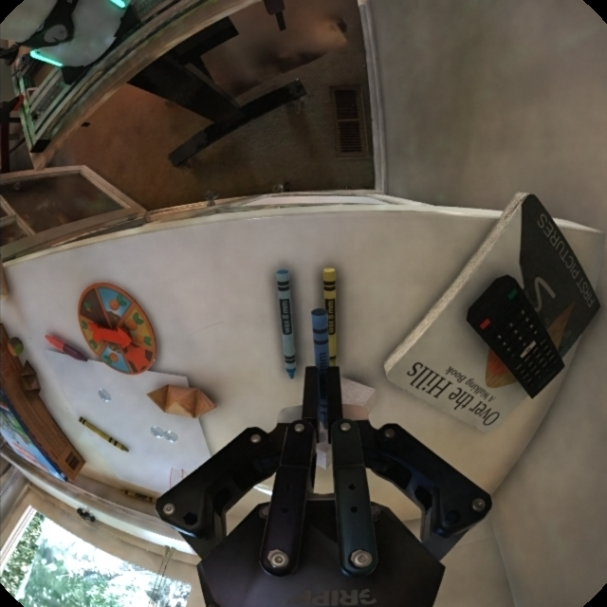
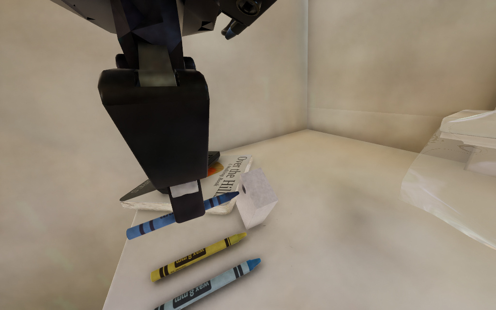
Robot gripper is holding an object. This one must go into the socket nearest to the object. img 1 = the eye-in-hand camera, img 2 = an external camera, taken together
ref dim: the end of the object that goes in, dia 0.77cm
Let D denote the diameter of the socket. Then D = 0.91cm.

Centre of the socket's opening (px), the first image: (320, 437)
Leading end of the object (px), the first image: (326, 428)
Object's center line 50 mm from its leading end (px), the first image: (322, 370)
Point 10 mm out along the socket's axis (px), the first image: (320, 427)
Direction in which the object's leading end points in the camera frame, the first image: [0.08, 0.91, 0.41]
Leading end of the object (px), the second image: (239, 192)
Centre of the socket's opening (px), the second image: (243, 189)
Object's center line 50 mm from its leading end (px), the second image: (181, 214)
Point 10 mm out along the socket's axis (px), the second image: (233, 192)
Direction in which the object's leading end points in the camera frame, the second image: [0.90, -0.27, 0.34]
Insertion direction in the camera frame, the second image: [0.91, -0.26, 0.33]
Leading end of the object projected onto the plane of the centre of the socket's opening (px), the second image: (242, 191)
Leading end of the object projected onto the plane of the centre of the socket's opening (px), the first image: (326, 432)
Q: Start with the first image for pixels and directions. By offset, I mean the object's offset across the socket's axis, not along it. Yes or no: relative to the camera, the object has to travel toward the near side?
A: Yes
